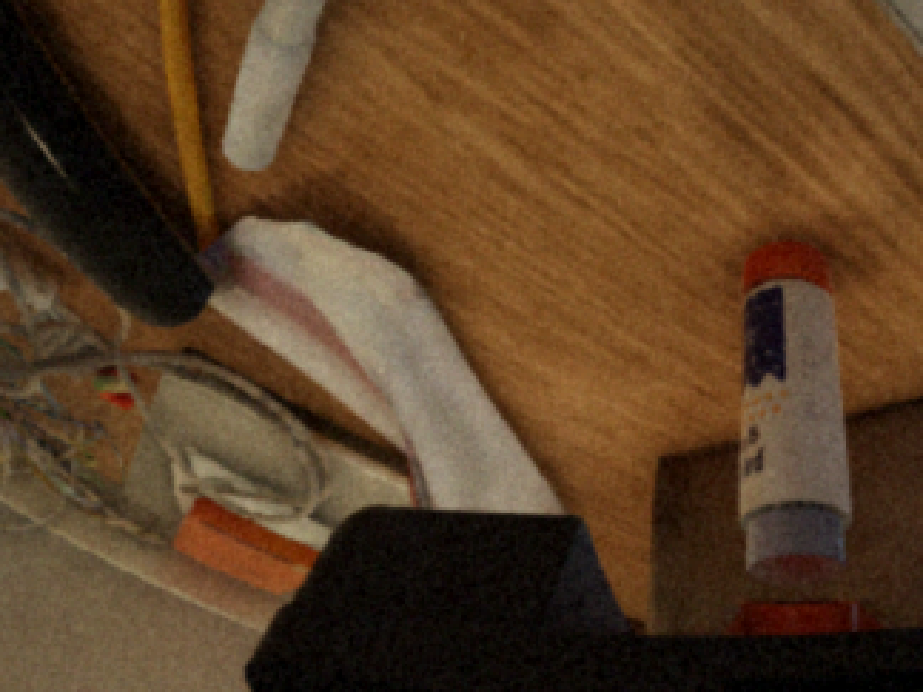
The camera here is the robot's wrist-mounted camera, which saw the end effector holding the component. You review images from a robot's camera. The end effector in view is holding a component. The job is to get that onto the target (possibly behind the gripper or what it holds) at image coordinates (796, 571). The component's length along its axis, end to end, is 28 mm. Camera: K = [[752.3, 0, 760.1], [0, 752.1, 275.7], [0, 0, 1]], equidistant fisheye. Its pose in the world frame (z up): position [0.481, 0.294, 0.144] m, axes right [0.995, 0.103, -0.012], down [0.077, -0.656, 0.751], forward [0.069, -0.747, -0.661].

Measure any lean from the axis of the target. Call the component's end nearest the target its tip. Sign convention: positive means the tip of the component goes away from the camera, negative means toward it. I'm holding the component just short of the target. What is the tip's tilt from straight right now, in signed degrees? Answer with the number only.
-18
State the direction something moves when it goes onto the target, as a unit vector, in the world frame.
[0.00, 0.00, -1.00]
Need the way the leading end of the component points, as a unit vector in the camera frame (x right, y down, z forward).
[0.00, -0.92, 0.39]
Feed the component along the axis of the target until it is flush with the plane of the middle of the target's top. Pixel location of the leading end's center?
(799, 571)
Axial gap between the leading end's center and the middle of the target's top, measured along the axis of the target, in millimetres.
7.3 mm
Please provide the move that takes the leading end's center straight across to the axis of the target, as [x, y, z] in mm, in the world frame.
[-0.5, 0.0, 0.0]
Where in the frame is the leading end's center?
(799, 602)
